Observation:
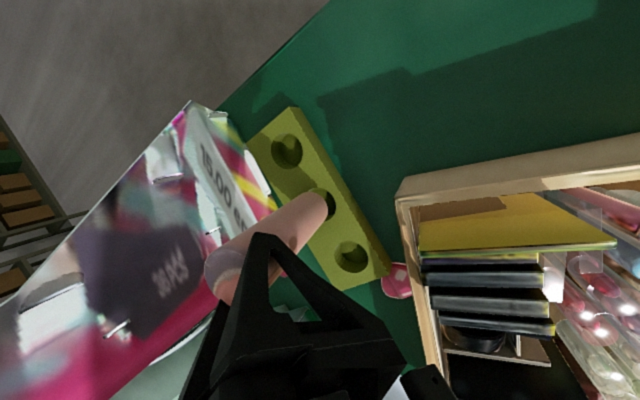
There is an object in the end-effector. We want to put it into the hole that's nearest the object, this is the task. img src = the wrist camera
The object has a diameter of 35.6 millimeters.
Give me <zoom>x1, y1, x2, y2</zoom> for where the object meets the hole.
<zoom>240, 160, 360, 280</zoom>
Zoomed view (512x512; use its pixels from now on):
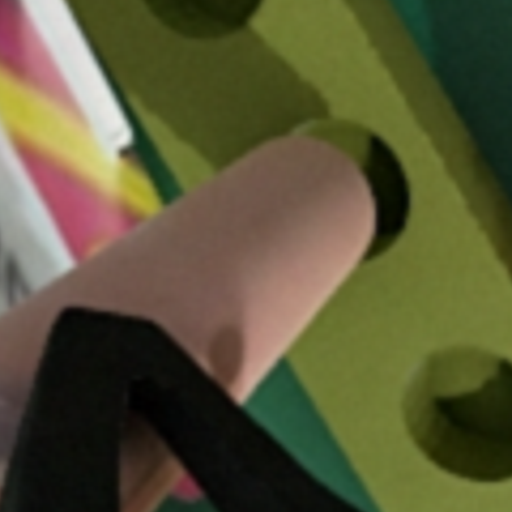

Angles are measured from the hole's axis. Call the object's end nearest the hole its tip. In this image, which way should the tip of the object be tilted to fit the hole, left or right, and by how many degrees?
Right, 4.8 degrees

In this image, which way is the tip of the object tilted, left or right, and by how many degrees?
Left, 4.8 degrees

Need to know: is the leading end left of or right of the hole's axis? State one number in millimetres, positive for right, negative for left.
-1.4

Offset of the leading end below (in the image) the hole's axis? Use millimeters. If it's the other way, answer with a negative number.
-1.5

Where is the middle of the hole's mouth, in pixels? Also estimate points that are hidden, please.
(337, 192)

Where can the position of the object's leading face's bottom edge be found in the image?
(303, 279)

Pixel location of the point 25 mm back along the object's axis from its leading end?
(264, 242)

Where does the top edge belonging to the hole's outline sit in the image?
(337, 118)

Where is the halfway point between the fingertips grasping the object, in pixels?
(51, 405)

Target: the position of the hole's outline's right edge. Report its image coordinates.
(409, 201)

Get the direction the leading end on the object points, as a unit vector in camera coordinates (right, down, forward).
[0.29, -0.26, 0.92]

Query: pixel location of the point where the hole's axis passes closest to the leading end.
(308, 215)

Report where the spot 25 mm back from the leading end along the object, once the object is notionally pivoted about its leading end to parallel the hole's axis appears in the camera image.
(256, 244)

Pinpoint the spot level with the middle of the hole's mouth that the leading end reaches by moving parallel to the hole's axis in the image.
(332, 186)
